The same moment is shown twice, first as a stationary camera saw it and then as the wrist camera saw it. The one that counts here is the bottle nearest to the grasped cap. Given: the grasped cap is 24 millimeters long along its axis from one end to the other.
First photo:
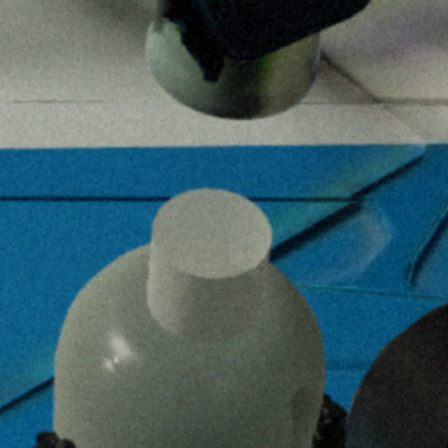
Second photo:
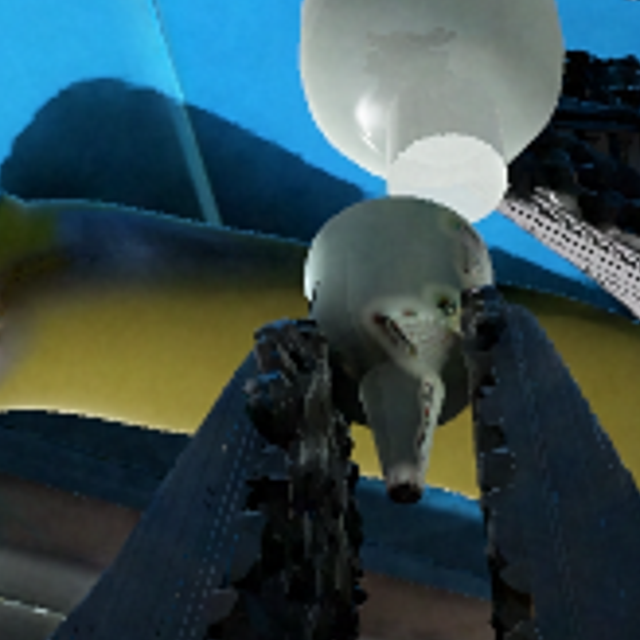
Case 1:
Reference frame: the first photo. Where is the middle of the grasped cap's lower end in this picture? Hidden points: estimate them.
x=231, y=61
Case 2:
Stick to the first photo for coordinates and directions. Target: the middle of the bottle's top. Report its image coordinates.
x=212, y=232
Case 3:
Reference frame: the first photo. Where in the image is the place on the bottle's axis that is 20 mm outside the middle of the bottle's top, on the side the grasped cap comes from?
x=231, y=66
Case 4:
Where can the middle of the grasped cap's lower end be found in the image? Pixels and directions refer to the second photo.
x=398, y=270
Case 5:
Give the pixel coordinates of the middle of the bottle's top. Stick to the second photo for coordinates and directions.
x=447, y=182
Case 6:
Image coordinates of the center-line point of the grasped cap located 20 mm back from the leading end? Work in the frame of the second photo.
x=402, y=452
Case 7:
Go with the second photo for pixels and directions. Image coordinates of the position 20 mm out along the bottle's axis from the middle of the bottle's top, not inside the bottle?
x=460, y=341
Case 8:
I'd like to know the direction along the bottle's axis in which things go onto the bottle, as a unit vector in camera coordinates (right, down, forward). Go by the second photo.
[-0.05, -0.72, 0.69]
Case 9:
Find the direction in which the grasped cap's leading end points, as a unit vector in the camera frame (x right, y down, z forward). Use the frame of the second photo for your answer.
[-0.04, -0.68, 0.73]
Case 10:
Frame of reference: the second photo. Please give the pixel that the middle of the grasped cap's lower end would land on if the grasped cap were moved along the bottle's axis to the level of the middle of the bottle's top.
x=394, y=153
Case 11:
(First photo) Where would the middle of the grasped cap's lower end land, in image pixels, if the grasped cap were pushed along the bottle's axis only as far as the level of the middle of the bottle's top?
x=217, y=185
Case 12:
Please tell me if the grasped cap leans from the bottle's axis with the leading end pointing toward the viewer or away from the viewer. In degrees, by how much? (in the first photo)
toward, 3°
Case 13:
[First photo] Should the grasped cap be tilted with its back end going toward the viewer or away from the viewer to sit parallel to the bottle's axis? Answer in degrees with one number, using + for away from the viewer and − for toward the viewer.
-3
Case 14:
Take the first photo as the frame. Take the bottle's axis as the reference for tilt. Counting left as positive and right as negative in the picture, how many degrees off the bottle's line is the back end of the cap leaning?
-3°
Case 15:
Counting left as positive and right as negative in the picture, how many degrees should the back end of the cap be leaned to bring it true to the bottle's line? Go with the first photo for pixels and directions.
3°
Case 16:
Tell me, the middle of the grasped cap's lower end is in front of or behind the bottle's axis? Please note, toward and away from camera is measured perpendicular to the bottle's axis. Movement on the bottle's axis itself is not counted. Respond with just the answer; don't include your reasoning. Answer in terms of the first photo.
behind
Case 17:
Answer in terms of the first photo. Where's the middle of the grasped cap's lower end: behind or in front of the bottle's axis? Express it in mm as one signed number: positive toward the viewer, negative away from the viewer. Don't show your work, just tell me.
-5.9
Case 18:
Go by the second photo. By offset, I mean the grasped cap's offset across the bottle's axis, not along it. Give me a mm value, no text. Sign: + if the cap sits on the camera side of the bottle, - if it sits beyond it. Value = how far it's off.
3.7
